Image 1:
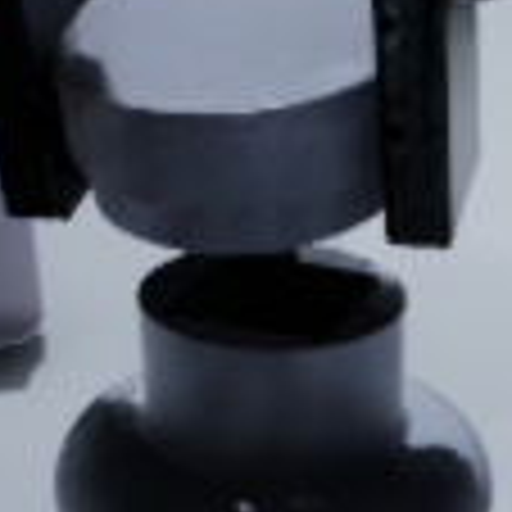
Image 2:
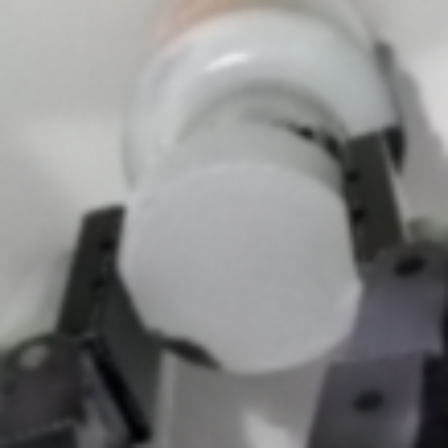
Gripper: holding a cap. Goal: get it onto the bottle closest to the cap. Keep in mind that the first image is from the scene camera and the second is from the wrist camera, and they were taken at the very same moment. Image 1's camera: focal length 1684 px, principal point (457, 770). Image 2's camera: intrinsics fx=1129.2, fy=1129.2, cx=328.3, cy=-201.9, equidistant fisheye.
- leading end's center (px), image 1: (250, 172)
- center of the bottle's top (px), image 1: (273, 293)
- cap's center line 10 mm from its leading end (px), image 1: (240, 87)
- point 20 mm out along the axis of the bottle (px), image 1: (270, 123)
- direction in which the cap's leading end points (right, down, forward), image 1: [0.03, 0.68, 0.73]
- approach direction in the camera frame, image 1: [-0.05, 0.78, 0.63]
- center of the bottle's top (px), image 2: (264, 193)
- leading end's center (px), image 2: (247, 220)
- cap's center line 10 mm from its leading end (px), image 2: (246, 253)
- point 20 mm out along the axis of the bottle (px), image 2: (265, 237)
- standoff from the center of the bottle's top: 14 mm
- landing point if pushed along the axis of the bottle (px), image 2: (247, 191)
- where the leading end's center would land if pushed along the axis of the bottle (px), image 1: (253, 286)
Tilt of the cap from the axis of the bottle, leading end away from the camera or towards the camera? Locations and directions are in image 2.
towards
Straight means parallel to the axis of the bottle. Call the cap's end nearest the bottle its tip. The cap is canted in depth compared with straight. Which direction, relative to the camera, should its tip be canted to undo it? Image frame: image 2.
Away from the camera
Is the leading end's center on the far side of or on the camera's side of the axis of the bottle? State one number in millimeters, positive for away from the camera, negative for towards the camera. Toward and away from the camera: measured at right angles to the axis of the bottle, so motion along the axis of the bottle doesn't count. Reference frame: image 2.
0
